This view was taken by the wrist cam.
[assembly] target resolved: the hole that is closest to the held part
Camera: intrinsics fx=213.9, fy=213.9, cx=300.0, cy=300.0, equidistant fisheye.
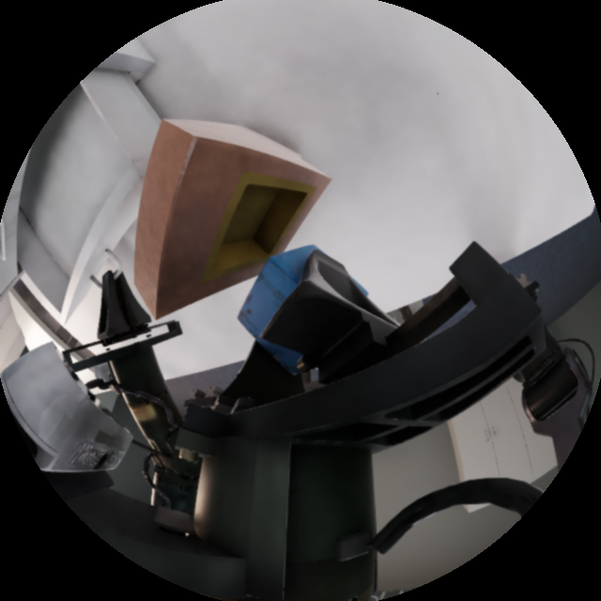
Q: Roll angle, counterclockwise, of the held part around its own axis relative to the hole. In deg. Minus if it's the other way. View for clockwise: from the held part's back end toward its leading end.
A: 0
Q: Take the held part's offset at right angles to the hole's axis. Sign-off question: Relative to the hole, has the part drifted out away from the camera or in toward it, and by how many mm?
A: Out away from the camera, 21.8 mm
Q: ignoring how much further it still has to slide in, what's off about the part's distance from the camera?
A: it's too far
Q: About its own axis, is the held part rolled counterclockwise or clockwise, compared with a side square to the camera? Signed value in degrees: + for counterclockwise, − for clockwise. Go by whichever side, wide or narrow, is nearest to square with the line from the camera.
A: +35
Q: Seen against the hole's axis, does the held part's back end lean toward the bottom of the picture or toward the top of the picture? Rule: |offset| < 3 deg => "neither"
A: neither
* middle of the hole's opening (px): (261, 228)
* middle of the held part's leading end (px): (275, 278)
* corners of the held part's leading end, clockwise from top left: (268, 255), (313, 243), (280, 292), (235, 318)
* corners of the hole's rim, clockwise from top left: (247, 183), (308, 192), (269, 255), (209, 274)
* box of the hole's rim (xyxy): [209, 183, 308, 274]
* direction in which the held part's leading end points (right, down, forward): [-0.72, -0.68, 0.14]
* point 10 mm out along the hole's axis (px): (273, 239)
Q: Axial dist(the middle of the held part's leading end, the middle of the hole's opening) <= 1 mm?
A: no
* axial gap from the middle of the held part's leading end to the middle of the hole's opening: 20.1 mm
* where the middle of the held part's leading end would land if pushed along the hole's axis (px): (254, 258)
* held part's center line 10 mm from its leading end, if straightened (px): (286, 289)
